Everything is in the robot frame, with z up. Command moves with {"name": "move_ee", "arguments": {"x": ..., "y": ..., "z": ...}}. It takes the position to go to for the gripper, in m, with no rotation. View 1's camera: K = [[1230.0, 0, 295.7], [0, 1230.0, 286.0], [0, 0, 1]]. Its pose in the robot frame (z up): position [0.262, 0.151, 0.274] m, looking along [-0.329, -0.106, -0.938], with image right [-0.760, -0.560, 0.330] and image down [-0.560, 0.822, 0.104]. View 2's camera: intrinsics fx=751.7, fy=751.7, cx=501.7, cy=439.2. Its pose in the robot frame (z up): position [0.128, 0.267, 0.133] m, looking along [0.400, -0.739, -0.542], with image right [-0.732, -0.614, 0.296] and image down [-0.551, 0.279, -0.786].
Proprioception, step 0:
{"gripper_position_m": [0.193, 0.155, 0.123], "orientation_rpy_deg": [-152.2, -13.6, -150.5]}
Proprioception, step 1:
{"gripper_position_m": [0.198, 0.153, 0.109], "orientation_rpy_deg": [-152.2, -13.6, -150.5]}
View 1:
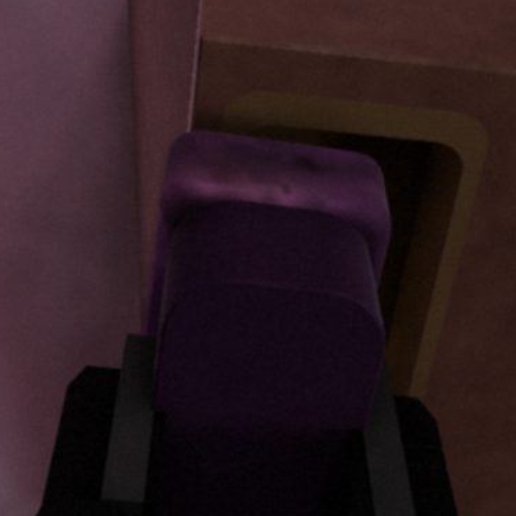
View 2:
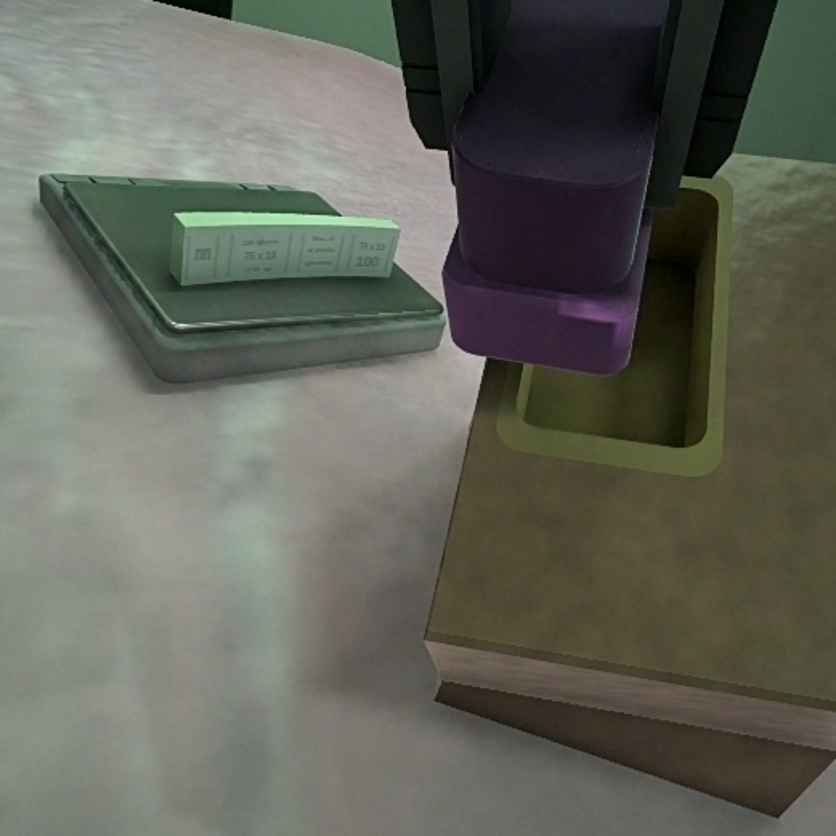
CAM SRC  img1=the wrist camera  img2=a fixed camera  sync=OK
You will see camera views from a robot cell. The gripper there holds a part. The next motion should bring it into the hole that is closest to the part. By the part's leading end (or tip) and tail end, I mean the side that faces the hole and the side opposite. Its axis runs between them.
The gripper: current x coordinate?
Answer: 0.198
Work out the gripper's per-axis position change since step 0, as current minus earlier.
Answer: [0.005, -0.002, -0.014]
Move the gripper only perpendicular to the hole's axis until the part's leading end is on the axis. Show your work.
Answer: Now at [0.198, 0.153, 0.109]
Move by [-0.013, -0.004, 0.001]
x: 0.198 - 0.013 = 0.185
y: 0.153 - 0.004 = 0.149
z: 0.109 + 0.001 = 0.110
So: {"name": "move_ee", "arguments": {"x": 0.185, "y": 0.149, "z": 0.110}}
